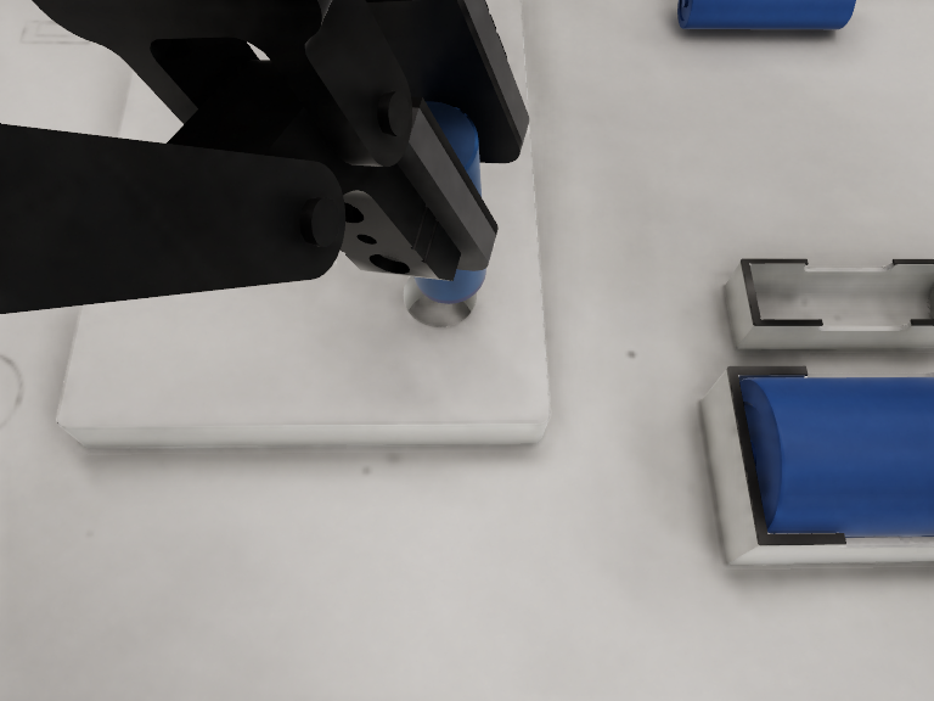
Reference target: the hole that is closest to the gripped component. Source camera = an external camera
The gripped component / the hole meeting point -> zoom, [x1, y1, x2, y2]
[350, 190, 510, 350]
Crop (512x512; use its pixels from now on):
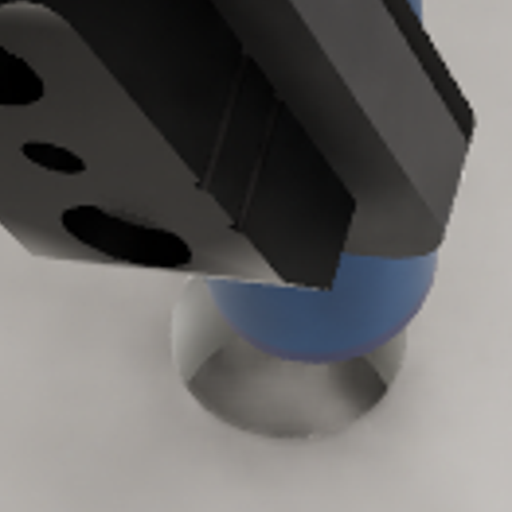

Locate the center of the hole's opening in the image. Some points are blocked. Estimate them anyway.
(288, 334)

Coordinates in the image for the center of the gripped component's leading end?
(320, 257)

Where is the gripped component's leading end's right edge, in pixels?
(438, 255)

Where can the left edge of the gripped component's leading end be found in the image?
(203, 259)

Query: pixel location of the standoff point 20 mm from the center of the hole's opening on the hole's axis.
(290, 183)

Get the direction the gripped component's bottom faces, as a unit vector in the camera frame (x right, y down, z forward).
[0.06, 0.32, 0.95]

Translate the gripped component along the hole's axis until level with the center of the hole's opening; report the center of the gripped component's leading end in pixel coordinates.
(317, 346)

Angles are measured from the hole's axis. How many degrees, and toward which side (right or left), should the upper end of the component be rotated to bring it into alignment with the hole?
5.5° to the right

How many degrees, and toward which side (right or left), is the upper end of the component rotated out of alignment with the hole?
5.5° to the left

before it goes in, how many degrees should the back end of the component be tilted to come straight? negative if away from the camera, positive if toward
-7.2°

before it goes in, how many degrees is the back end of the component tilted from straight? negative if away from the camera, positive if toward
+7.2°

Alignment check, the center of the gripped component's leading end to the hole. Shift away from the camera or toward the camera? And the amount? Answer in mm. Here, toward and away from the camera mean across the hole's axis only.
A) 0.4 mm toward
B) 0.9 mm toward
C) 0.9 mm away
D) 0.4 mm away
C
